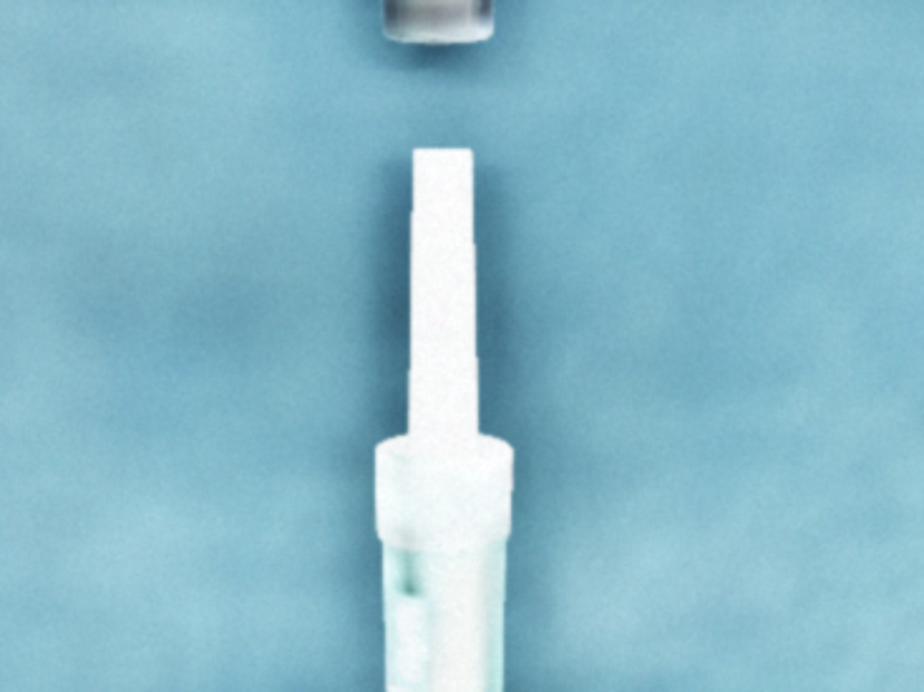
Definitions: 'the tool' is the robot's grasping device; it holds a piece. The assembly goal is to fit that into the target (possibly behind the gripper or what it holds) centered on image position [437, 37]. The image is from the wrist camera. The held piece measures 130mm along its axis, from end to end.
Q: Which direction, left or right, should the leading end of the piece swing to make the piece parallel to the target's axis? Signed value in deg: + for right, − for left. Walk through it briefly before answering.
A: Leading end at [442, 149]
50 mm back along its center line: [443, 603]
If it were straight, that would be at [441, 577]
The difference has a component of 1.7 px right
At about 7.96 px/mm, that's 1.7 / 7.96 = 0.2 mm
Its rear end leans asin(0.2 / 50) = 0° that way
So: 0

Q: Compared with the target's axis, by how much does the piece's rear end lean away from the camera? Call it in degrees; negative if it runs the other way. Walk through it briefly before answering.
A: Leading end at [442, 149]
50 mm back along its center line: [443, 603]
If it were straight, that would be at [441, 577]
The difference has a component of 29.8 px toward the camera
At about 3.9 px/mm, that's 29.8 / 3.9 = 7.6 mm
Its rear end leans asin(7.6 / 50) = 9° that way, so its leading end points away from the camera
So: -9
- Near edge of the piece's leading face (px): [442, 149]
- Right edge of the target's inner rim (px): [484, 37]
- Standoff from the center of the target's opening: 9.8 mm
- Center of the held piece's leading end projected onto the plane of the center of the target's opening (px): [442, 39]
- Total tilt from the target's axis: 9°
